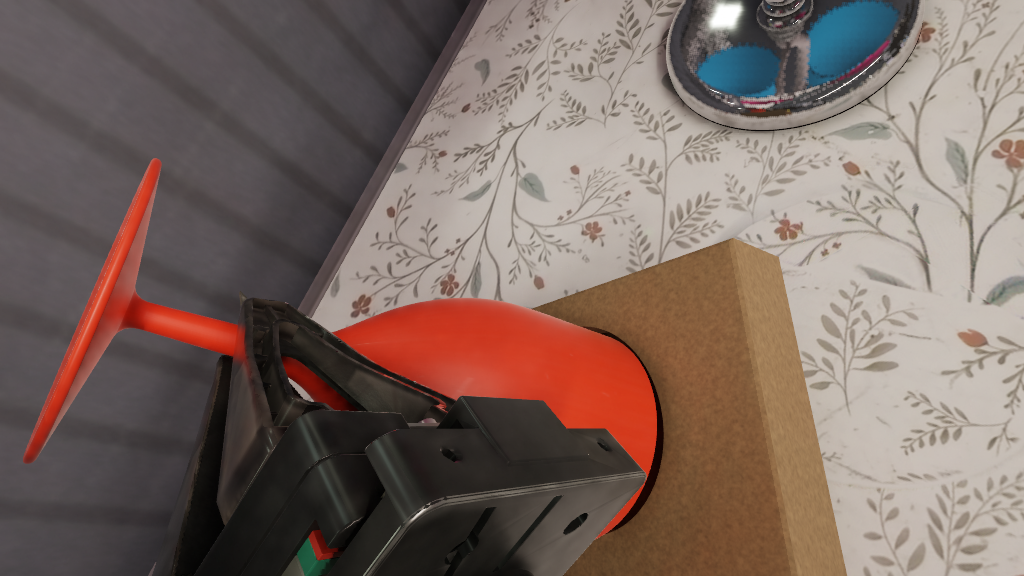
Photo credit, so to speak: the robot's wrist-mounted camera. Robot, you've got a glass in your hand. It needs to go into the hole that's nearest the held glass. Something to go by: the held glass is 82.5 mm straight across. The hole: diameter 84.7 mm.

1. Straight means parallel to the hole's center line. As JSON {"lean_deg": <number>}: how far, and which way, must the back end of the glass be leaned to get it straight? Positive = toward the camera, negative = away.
{"lean_deg": 2}
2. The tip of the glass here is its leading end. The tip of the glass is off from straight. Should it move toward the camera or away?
away
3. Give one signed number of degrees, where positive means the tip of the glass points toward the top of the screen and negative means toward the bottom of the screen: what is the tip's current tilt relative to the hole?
-11
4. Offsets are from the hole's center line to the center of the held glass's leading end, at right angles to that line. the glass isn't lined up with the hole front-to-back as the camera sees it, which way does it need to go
back, away from the camera
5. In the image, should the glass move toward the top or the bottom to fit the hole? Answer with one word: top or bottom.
top
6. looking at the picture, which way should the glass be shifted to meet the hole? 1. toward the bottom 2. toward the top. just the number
2
